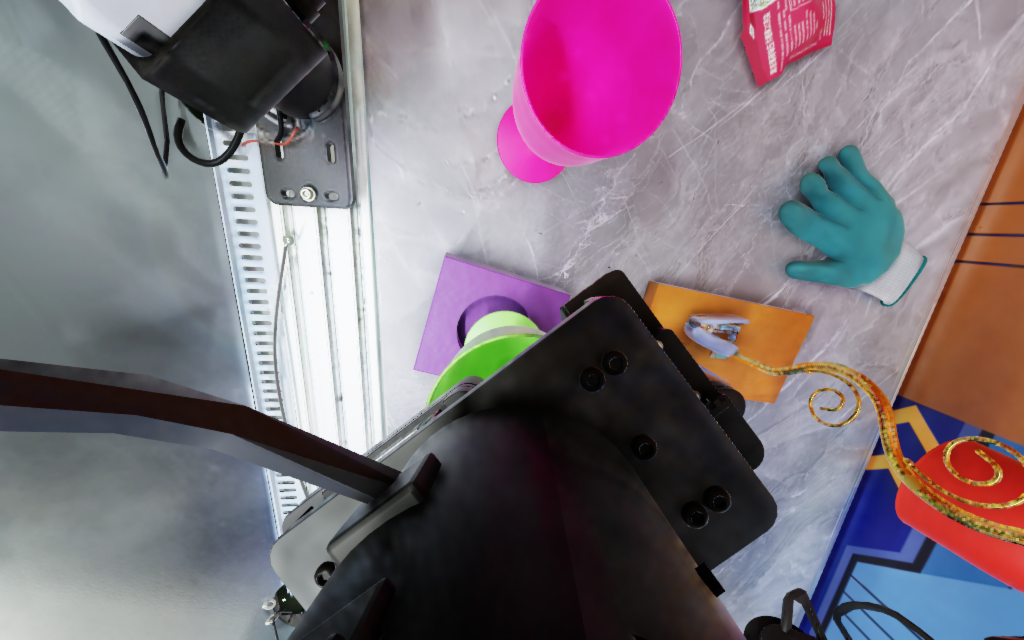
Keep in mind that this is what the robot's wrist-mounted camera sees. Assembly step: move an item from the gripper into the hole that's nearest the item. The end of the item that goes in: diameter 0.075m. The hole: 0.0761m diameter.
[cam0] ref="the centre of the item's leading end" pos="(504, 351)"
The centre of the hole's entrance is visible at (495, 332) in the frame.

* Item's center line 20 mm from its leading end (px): (505, 355)
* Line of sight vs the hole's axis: 19°
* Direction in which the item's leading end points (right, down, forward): [-0.06, -0.11, 0.99]
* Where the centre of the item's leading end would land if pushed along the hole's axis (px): (501, 339)
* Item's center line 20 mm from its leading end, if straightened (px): (507, 360)
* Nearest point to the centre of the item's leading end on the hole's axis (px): (498, 343)
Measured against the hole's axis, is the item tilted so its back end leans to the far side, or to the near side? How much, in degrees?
11° to the near side
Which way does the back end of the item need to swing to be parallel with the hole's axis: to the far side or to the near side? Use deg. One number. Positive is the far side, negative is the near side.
11
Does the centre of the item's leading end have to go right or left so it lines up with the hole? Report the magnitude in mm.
4.0 mm left
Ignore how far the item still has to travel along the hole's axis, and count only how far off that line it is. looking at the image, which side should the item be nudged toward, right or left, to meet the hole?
left
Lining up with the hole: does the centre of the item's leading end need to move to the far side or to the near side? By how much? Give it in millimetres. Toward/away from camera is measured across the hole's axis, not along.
8.8 mm to the near side
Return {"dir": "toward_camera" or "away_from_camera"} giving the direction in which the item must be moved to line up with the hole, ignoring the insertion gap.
{"dir": "toward_camera"}
